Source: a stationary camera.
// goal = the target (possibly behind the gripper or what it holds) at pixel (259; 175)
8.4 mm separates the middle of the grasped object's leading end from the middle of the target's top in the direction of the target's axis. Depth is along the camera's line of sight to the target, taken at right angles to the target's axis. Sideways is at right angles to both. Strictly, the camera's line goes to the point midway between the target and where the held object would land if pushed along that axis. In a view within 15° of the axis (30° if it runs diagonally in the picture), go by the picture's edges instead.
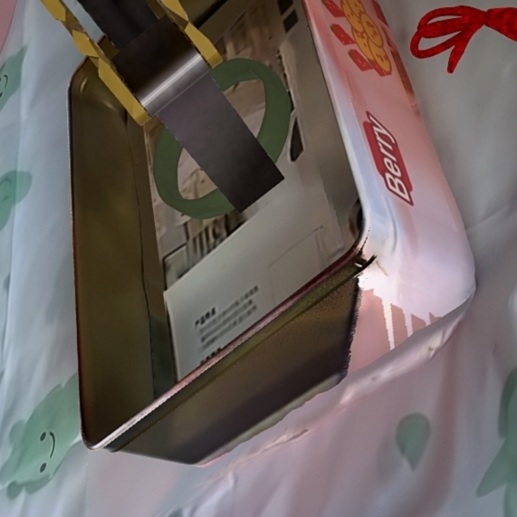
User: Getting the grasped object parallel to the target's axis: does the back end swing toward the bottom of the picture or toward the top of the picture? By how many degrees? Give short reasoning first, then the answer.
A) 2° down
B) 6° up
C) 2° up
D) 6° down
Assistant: Leading end at (229, 145)
10 mm back along its center line: (212, 134)
If it were straight, that would be at (210, 136)
The difference has a component of 2.6 px toward the top of the picture
At about 2.47 px/mm, that's 2.6 / 2.47 = 1.1 mm
Its back end leans asin(1.1 / 10) = 6° that way, so its leading end points toward the bottom of the picture
So: D

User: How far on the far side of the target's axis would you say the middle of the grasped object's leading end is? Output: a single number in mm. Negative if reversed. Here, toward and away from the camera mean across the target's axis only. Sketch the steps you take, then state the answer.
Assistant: Leading end at (229, 145), target at (259, 175)
Gap along the axis ≈ 8.4 mm
Pushed straight on, it lands at (244, 152)
Its miss has a component of 23.5 px to the far side
Scale that way ≈ 1.35 px/mm
Offset = 23.5 / 1.35 = 17.4 mm
So: +17.4

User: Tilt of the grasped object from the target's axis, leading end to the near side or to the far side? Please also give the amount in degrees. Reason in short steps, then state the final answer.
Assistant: If it were straight, the grasped object would be seen about 58° from end-on
It's seen about 54° from end-on
Its back end leans 58 - 54 = 4° to the near side, so its leading end points to the far side
So: Far side, 4°

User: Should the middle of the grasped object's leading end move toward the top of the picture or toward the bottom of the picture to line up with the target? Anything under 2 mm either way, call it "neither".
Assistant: Down

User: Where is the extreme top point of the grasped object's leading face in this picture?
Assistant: (271, 73)

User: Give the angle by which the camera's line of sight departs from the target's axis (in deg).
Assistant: 55°

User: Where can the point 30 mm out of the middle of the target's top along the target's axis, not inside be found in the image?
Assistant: (202, 148)

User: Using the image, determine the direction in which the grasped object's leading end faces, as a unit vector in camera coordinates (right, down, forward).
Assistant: [0.68, 0.35, 0.64]
